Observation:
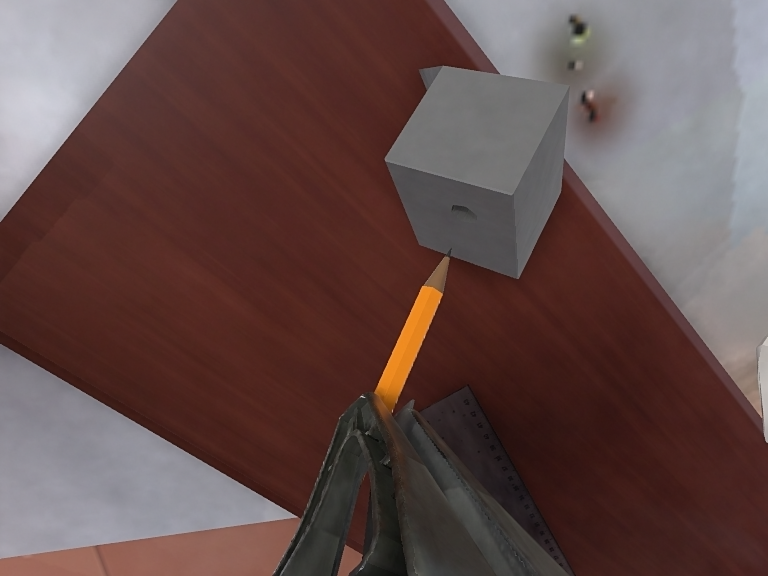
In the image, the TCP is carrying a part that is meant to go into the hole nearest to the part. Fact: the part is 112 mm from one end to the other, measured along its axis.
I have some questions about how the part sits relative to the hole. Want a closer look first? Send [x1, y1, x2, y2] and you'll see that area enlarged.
[370, 200, 550, 380]
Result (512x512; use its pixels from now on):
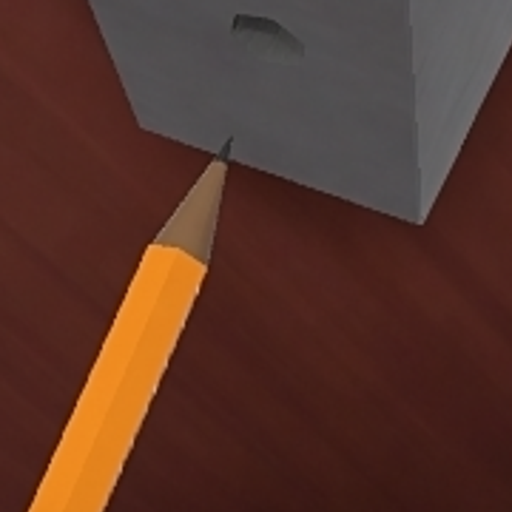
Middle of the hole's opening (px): (267, 40)
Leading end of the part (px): (231, 136)
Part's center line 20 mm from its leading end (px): (166, 285)
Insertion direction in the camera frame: [0.48, -0.84, 0.27]
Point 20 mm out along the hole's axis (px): (189, 181)
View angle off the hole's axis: 62 deg
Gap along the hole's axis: 11.9 mm
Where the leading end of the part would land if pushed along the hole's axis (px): (276, 54)
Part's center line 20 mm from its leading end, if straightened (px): (152, 282)

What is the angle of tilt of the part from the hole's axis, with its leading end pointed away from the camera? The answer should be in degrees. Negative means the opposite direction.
4

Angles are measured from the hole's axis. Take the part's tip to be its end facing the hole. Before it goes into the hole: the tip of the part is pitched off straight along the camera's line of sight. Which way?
Away from the lens

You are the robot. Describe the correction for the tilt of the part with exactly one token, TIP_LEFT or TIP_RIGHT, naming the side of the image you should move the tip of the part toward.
TIP_RIGHT

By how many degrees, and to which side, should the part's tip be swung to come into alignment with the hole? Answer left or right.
4 degrees, right
